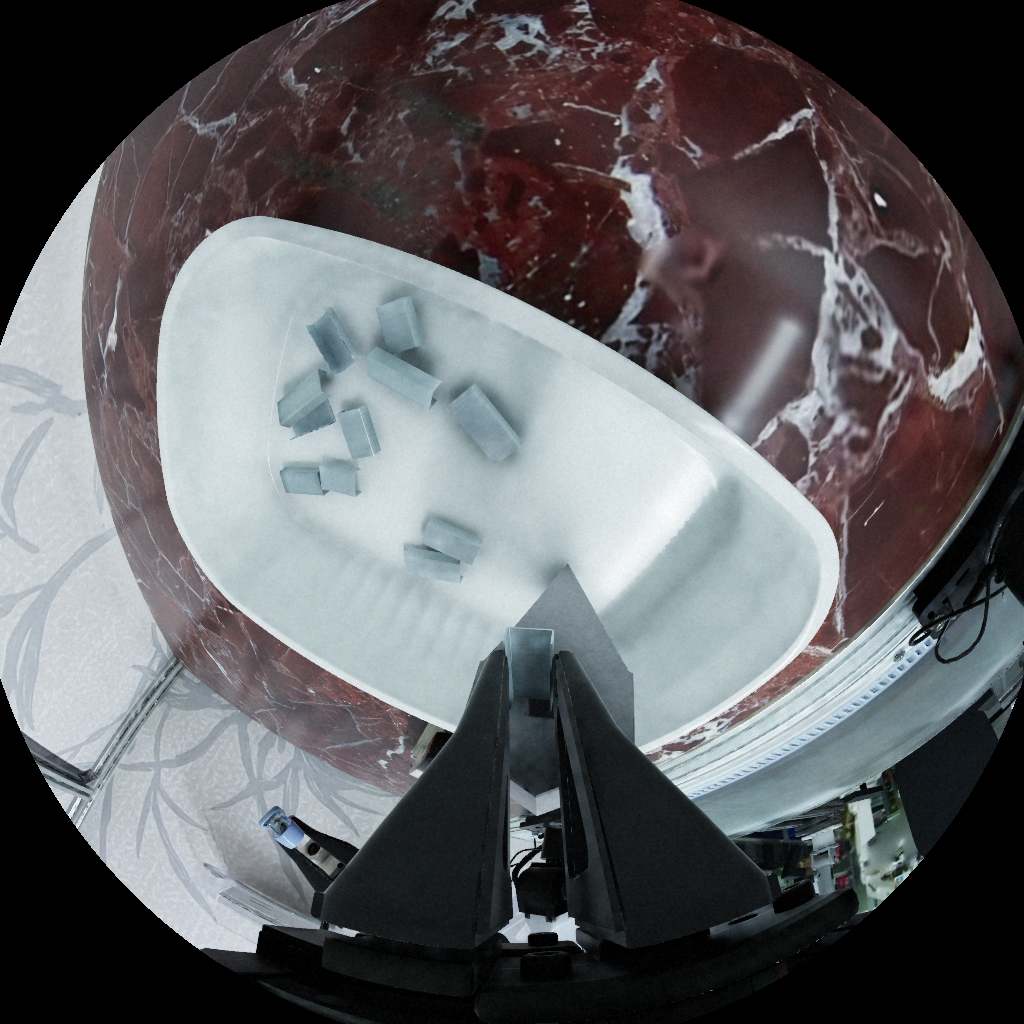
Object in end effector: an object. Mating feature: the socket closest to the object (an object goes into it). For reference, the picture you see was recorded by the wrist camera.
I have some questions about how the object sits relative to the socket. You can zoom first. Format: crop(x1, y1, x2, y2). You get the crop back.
crop(430, 610, 580, 760)
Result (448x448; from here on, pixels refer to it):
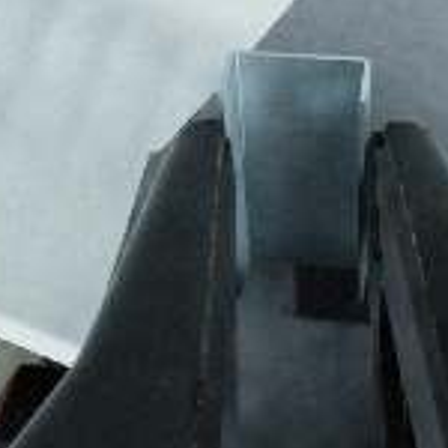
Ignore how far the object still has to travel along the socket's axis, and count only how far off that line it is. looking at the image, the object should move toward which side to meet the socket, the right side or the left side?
the right side
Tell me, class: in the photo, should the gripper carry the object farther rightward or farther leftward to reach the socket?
It should carry it farther rightward.
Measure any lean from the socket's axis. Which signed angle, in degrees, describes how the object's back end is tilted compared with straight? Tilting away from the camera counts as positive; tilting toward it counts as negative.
+9.7°
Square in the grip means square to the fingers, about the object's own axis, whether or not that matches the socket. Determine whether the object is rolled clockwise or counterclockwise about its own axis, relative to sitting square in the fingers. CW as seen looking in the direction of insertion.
clockwise
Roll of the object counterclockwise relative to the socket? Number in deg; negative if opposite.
1.0
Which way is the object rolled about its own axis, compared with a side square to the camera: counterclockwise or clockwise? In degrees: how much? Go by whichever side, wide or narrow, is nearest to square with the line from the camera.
clockwise, 9.3 deg
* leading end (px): (302, 283)
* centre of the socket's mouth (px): (359, 287)
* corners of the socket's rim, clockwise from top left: (293, 247), (436, 259), (430, 329), (279, 315)
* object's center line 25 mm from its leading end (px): (296, 111)
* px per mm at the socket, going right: 9.5
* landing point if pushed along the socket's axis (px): (303, 292)
